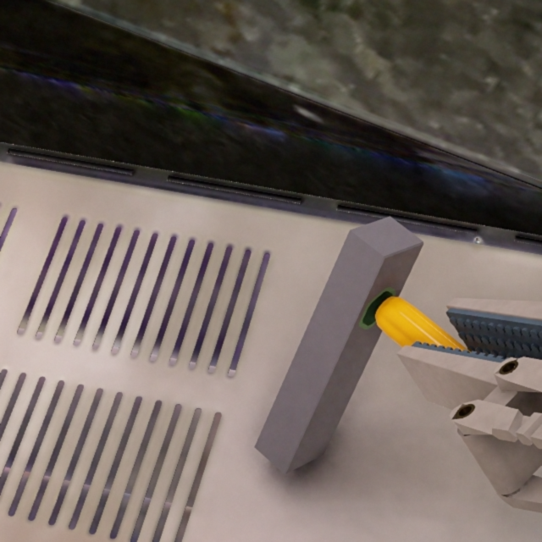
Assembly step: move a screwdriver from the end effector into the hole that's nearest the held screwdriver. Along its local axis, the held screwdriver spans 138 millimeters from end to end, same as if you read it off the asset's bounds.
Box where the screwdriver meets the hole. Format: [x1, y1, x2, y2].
[330, 240, 430, 340]
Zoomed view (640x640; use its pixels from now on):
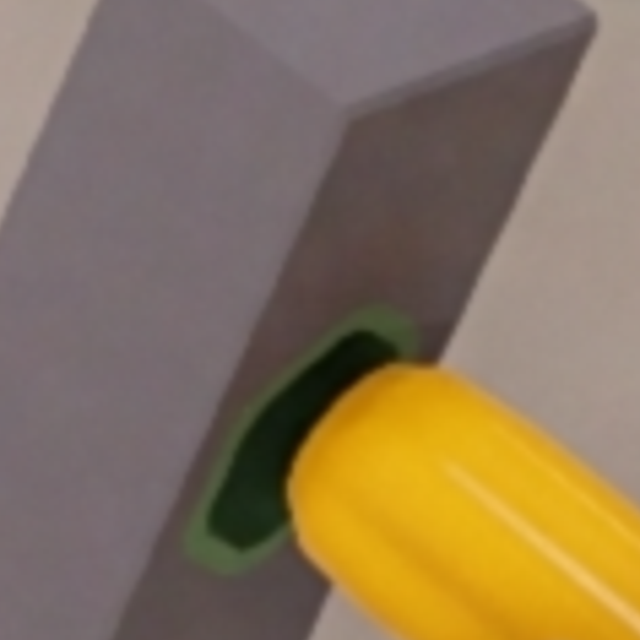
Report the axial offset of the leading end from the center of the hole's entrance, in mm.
2.5
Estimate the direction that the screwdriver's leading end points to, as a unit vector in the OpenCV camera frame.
[-0.70, -0.59, 0.39]
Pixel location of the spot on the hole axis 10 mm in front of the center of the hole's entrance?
[445, 553]
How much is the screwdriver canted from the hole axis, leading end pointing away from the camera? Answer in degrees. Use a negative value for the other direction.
-2
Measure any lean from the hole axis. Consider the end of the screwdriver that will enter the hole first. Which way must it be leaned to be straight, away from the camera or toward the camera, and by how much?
Away from the camera, 2°
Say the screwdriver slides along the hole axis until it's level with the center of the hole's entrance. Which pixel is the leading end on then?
[304, 400]
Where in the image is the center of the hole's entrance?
[303, 440]
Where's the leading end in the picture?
[339, 428]
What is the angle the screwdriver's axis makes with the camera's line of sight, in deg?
71
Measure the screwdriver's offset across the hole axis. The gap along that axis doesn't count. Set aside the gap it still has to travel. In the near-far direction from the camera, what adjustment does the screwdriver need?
Move it farther from the camera.
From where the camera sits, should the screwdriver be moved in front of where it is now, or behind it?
behind
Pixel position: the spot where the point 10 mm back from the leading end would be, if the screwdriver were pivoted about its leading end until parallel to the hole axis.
[483, 542]
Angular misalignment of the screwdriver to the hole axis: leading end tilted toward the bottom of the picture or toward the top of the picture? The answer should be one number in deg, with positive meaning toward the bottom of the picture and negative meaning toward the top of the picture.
-1
